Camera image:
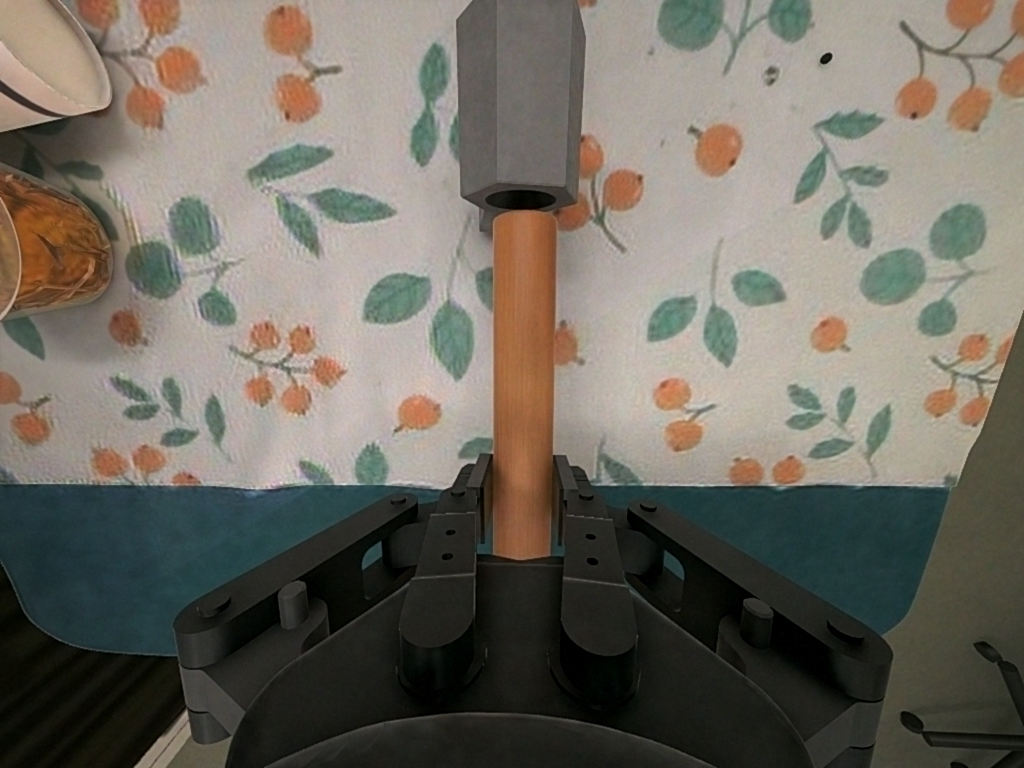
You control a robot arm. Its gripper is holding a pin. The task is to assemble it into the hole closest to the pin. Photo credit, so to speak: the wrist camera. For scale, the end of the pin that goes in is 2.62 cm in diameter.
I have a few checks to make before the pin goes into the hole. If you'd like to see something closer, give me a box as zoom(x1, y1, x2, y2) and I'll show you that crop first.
zoom(360, 130, 700, 470)
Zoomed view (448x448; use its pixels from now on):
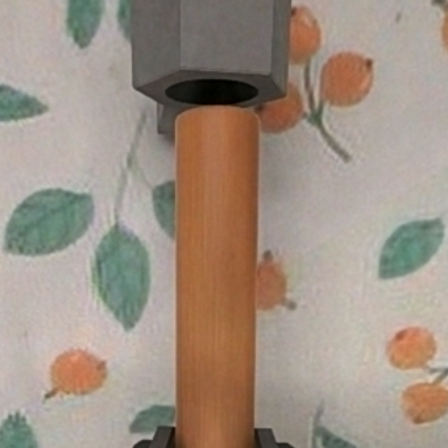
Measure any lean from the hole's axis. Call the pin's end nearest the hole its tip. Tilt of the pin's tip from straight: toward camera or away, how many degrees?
Away, 5°
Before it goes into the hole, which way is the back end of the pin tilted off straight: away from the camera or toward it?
The back end is tilted 5° toward the camera.
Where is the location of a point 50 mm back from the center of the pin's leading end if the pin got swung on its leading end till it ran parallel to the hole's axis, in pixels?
(214,285)
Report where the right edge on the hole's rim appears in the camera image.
(259,93)
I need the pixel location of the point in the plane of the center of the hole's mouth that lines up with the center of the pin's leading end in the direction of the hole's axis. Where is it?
(218,94)
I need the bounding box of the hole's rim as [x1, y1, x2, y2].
[164, 78, 258, 105]
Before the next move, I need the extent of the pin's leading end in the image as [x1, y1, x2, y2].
[175, 104, 260, 131]
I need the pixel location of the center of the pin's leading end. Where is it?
(217,118)
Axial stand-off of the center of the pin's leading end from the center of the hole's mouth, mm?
7 mm
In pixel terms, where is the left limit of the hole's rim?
(163,93)
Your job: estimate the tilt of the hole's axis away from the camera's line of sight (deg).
76°
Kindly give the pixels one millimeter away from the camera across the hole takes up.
1.0
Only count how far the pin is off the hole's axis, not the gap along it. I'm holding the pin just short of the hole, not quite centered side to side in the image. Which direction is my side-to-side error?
Rightward.
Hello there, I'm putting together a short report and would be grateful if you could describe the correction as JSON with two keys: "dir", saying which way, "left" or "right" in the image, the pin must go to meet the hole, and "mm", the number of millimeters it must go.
{"dir": "left", "mm": 2}
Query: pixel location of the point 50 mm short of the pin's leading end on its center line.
(215,287)
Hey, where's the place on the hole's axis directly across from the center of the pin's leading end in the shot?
(211,118)
